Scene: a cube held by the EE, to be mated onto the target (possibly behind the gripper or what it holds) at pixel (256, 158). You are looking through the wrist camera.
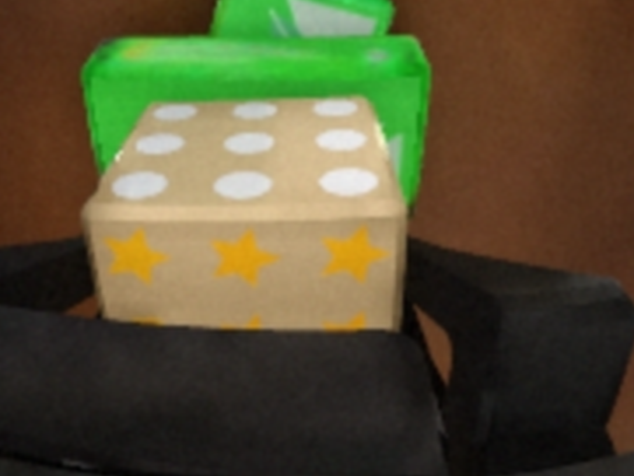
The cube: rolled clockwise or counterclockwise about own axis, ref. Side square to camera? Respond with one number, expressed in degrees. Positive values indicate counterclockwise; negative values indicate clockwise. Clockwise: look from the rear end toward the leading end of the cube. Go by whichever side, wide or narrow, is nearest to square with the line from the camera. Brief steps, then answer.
Across its leading end, its midline runs from (158, 198) to (368, 194)
Square to the camera, that would run from (157, 186) to (367, 206)
So it's rolled about 8° counterclockwise
Answer: +8
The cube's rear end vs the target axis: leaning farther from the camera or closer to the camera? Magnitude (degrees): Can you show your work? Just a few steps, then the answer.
Leading end at (262, 197)
30 mm back along its center line: (255, 265)
If it were straight, that would be at (257, 281)
The difference has a component of 14.5 px closer to the camera
At about 3.38 px/mm, that's 14.5 / 3.38 = 4.3 mm
Its rear end leans asin(4.3 / 30) = 8° that way, so its leading end points farther from the camera
Answer: Closer, 8 degrees
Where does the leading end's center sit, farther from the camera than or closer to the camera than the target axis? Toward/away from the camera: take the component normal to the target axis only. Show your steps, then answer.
Leading end at (262, 197), target at (256, 158)
Gap along the axis ≈ 5.3 mm
Pushed straight on, it lands at (263, 185)
Its miss has a component of 26.2 px farther from the camera
Scale that way ≈ 3.23 px/mm
Offset = 26.2 / 3.23 = 8.1 mm
Answer: Farther
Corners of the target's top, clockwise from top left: (82, 73), (429, 72), (412, 227), (108, 225)
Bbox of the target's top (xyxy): [82, 72, 429, 227]
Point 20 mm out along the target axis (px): (251, 207)
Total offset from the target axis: 8.4 mm
